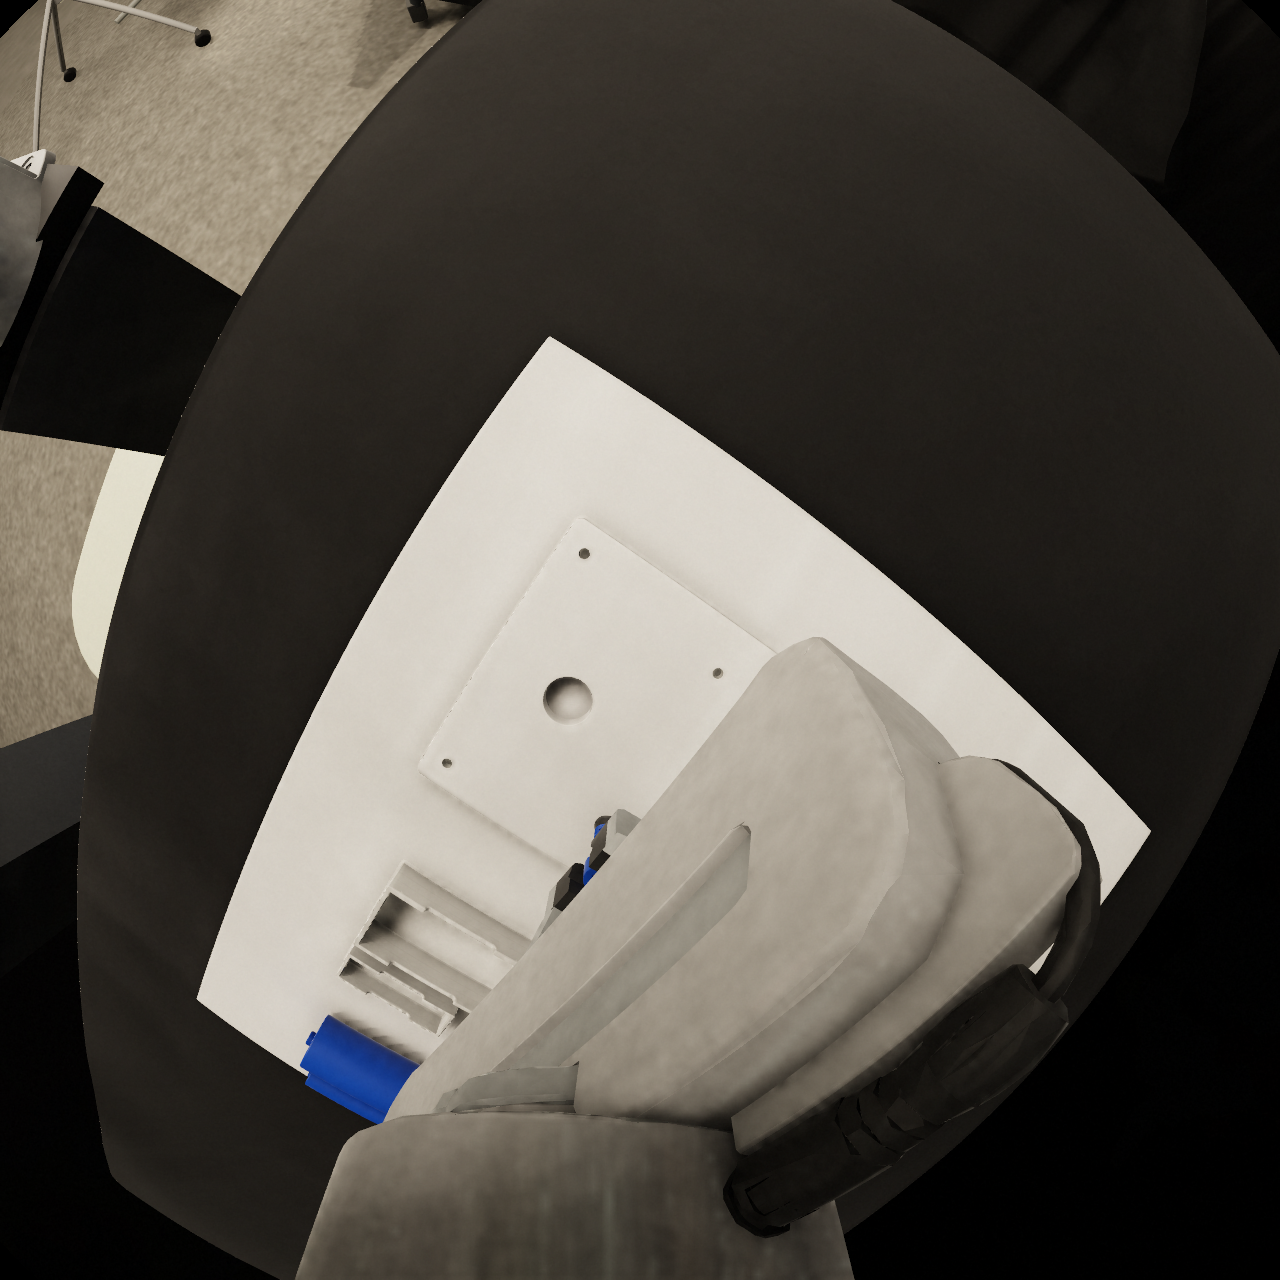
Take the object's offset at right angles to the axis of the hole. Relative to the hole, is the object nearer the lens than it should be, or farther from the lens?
Nearer
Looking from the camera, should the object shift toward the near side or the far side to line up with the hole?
Far side
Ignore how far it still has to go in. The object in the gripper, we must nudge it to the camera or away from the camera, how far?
Away from the camera, 2 mm.
